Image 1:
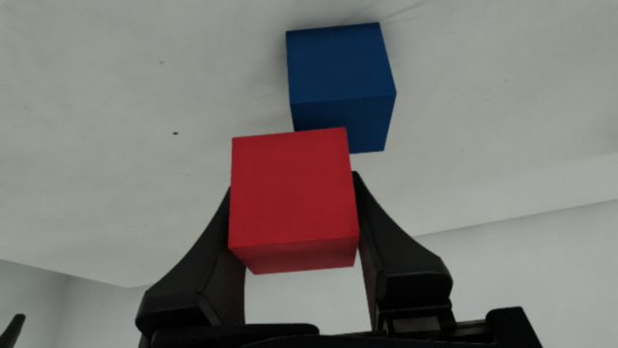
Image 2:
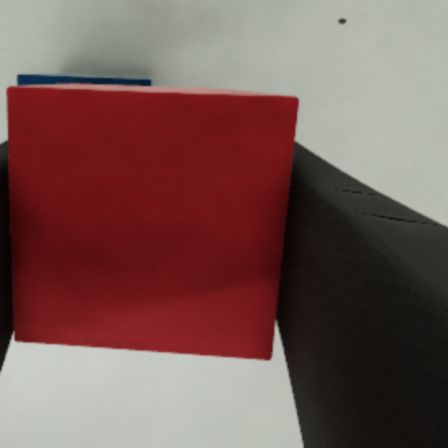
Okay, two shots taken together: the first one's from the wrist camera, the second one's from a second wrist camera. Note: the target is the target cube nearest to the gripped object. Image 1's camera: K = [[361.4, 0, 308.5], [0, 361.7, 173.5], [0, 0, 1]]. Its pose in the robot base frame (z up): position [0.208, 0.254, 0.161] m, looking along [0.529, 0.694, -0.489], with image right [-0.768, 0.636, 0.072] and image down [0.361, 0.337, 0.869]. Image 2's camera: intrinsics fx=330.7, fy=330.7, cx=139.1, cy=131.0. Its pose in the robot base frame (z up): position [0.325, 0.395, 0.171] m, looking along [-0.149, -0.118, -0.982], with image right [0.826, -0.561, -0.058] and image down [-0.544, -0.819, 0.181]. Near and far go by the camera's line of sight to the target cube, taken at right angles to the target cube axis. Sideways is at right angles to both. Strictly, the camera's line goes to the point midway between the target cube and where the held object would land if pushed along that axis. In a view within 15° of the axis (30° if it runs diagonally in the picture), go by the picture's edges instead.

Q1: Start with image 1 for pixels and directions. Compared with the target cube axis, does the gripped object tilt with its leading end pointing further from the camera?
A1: No

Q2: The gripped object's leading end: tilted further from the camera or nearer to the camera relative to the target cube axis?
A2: Nearer

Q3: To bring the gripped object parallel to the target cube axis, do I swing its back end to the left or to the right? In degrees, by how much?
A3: 0°

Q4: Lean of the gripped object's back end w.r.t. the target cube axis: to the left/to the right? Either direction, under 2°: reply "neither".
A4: neither

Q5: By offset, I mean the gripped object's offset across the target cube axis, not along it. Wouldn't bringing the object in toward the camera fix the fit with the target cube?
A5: No

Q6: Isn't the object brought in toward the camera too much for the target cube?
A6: Yes
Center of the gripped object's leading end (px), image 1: (293, 159)
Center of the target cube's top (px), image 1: (342, 130)
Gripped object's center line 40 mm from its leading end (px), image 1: (298, 237)
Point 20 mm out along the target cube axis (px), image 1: (346, 163)
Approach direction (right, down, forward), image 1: [-0.07, -0.87, 0.49]
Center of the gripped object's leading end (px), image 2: (149, 162)
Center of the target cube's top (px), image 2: (82, 143)
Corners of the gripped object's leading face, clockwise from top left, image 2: (74, 83), (232, 89), (221, 238), (74, 230)
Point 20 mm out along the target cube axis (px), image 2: (68, 157)
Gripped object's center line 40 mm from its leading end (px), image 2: (146, 208)
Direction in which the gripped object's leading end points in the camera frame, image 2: [0.05, -0.15, 0.99]
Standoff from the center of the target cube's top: 15.8 mm
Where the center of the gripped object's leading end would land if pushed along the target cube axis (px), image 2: (151, 151)
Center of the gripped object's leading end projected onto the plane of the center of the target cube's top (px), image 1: (292, 133)

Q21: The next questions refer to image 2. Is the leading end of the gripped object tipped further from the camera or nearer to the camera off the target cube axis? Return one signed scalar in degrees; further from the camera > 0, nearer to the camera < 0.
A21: 2

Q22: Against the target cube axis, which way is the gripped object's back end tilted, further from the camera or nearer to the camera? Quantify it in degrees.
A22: Nearer, 2°
